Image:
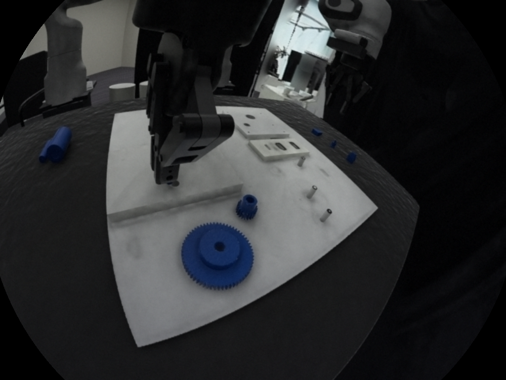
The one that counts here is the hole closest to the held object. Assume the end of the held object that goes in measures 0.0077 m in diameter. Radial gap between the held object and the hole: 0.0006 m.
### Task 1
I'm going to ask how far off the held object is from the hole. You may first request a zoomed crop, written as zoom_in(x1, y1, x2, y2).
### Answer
zoom_in(130, 120, 230, 220)
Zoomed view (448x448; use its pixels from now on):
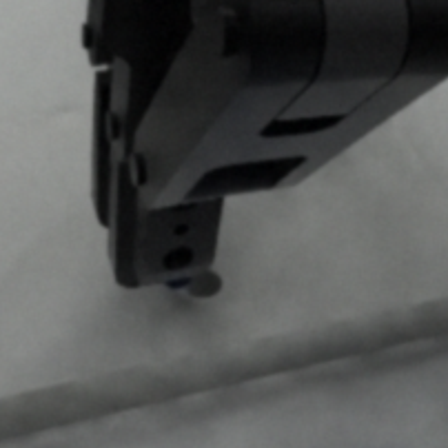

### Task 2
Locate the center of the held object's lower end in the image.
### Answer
x=178, y=276

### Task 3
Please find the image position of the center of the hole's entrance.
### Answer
x=203, y=283

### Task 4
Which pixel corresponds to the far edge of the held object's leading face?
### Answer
x=178, y=263

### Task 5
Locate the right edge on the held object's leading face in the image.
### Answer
x=195, y=274

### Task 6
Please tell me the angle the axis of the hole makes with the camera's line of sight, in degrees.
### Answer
47°

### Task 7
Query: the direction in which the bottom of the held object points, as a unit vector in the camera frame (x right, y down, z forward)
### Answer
[-0.18, 0.57, 0.80]

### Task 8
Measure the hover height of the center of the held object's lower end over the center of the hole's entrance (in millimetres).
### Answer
1.3 mm

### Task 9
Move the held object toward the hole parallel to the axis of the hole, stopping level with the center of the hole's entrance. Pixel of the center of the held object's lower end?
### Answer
x=178, y=280

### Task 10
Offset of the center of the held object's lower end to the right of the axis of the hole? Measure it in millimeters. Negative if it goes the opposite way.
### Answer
-5.8

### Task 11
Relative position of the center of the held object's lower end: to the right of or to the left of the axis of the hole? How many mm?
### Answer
Left, 5.8 mm

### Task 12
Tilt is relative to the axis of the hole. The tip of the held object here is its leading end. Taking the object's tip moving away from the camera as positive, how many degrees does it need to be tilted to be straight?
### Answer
-9°

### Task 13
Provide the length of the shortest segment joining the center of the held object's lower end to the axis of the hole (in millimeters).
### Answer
5.9 mm
